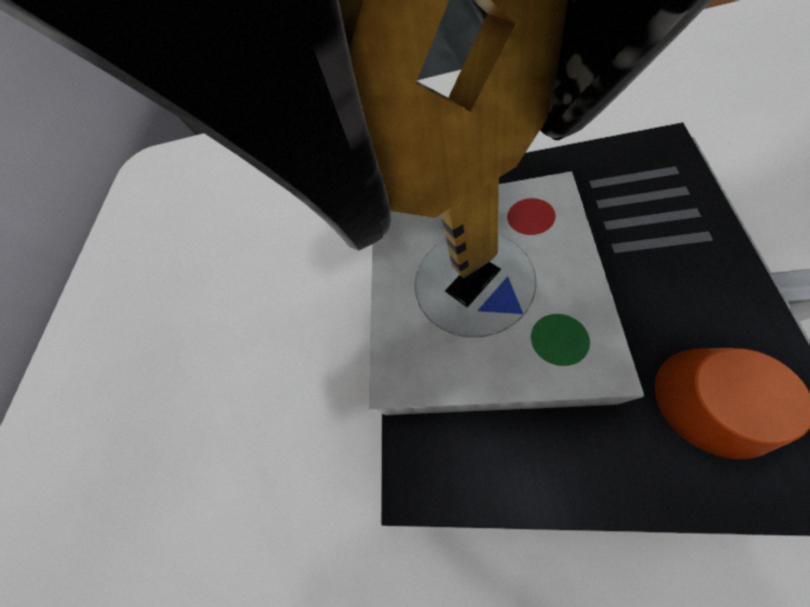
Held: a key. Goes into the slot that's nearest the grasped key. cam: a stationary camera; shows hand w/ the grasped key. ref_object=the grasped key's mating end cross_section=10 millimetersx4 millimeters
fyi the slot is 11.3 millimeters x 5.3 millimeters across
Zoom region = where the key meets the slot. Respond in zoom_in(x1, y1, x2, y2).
zoom_in(330, 120, 590, 380)
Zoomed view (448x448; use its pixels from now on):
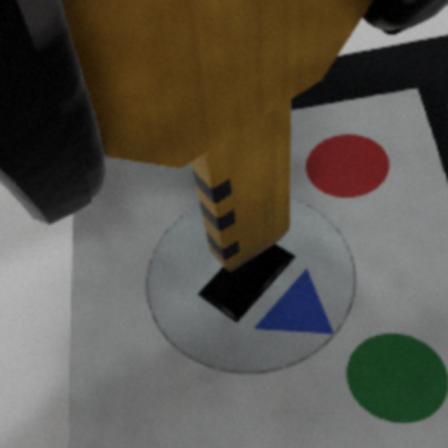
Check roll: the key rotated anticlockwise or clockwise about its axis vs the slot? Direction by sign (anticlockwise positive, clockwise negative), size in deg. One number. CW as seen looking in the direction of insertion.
-15
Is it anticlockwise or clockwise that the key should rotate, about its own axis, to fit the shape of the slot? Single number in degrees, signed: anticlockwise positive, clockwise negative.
+15
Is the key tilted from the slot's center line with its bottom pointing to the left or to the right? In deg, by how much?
right, 2 degrees
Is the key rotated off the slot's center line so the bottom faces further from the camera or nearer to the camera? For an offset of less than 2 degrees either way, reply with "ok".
nearer
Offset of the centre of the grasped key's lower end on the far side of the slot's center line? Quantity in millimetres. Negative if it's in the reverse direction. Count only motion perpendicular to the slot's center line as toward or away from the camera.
-0.3
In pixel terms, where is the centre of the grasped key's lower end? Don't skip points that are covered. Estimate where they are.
(251, 251)
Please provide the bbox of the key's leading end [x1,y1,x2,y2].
[216, 227, 286, 277]
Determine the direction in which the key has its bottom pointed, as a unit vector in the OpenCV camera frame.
[0.25, 0.46, 0.85]
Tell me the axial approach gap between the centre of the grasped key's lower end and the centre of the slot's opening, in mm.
7.4 mm
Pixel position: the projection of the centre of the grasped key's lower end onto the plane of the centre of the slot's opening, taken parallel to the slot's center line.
(252, 277)
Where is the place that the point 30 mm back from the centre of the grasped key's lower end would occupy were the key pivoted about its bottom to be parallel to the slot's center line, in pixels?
(243, 75)
